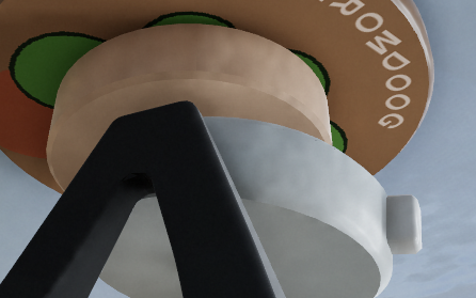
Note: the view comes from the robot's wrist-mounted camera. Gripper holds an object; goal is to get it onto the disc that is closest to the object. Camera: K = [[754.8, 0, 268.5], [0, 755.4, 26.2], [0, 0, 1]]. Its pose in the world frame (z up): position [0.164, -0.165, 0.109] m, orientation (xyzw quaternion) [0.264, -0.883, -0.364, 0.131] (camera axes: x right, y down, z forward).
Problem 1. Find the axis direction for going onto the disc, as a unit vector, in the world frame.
[0.00, 0.00, -1.00]
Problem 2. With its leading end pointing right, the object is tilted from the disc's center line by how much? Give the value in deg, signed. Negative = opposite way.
8
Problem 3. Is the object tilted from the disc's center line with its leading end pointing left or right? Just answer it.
Right
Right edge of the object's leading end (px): [382, 212]
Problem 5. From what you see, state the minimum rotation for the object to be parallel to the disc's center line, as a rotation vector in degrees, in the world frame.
[7, -5, 0]
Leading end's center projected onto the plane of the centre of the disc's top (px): [239, 156]
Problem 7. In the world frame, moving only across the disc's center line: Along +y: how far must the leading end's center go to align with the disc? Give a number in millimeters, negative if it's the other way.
8.3
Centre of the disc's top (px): [191, 168]
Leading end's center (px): [239, 194]
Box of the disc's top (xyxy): [44, 75, 334, 239]
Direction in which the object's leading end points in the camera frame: [0.10, -0.74, 0.66]
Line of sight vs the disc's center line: 56 deg
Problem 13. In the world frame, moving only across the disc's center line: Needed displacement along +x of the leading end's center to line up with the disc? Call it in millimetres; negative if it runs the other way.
6.0
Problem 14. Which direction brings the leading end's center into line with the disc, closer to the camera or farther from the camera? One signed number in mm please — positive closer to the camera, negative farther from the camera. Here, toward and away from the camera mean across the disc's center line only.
-4.0
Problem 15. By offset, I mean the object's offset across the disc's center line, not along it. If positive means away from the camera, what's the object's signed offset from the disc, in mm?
-4.0 mm
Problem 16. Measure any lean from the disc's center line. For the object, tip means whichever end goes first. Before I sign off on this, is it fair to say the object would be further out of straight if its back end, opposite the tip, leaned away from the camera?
Yes
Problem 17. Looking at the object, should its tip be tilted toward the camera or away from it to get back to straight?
away
